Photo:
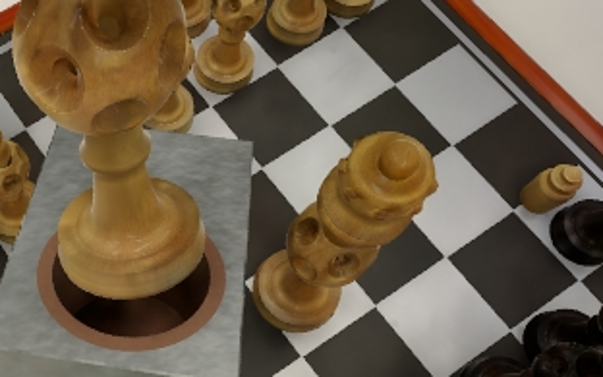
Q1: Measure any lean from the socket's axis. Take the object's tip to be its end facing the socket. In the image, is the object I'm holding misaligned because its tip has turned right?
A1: Yes
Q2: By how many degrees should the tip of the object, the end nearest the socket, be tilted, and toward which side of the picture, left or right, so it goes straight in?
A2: 8.6° to the left
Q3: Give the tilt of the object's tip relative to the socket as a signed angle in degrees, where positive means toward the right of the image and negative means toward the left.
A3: +8.6°
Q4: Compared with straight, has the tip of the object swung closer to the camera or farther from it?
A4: closer
